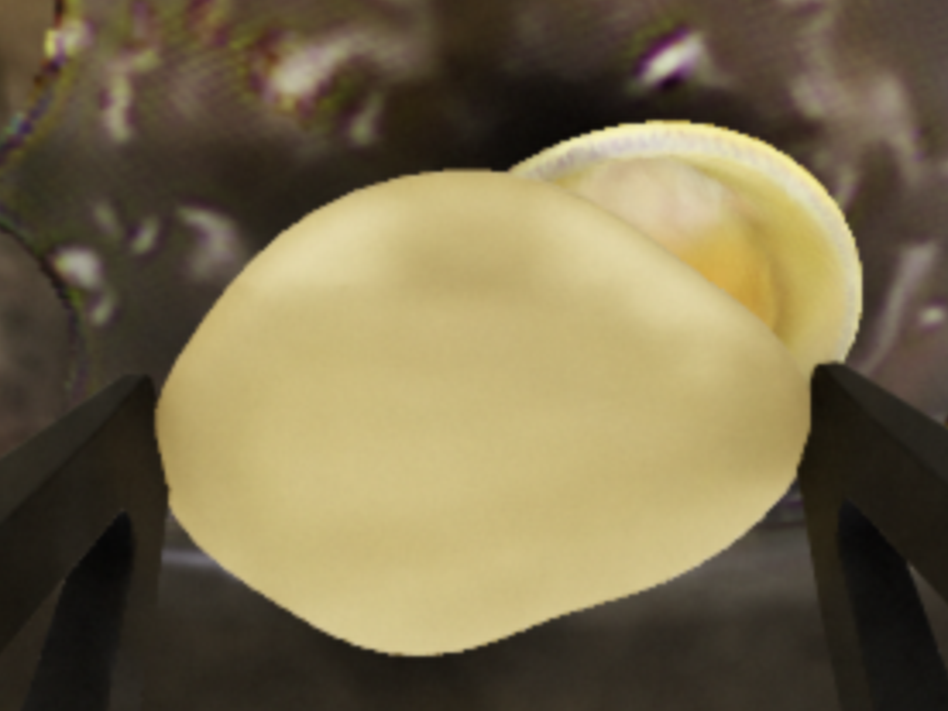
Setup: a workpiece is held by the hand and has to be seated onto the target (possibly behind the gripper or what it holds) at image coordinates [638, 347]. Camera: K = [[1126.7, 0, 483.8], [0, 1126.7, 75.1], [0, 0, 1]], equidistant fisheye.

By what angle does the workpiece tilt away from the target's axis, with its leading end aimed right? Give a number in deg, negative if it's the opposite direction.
5

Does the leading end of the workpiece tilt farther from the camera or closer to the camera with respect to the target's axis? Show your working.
If it were straight, the workpiece would be seen about 42° from end-on
It's seen about 53° from end-on
Its tail end leans 53 - 42 = 11° farther from the camera, so its leading end points closer to the camera
=> Closer
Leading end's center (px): (485, 420)
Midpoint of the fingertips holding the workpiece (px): (483, 423)
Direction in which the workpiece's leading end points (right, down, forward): [-0.01, -0.58, 0.82]
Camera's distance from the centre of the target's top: 12.9 cm
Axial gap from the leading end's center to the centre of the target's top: 10.4 mm
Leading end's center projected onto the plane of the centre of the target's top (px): (479, 358)
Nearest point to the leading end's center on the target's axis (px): (655, 407)
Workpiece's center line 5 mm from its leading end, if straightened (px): (489, 453)
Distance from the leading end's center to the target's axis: 17.9 mm
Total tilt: 11 deg
